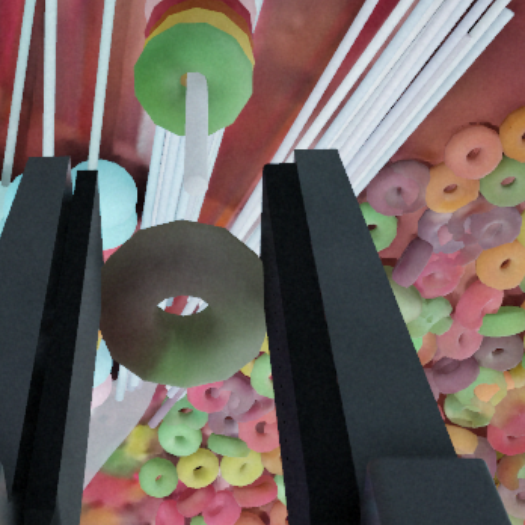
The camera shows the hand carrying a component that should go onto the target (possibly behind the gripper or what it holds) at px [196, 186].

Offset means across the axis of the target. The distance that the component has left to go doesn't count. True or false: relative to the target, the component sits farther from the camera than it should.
False
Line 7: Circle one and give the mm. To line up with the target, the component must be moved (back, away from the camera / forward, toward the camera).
Back, away from the camera, 5.1 mm
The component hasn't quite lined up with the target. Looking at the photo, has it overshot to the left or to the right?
It has overshot to the left.
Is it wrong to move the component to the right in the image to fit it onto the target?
No
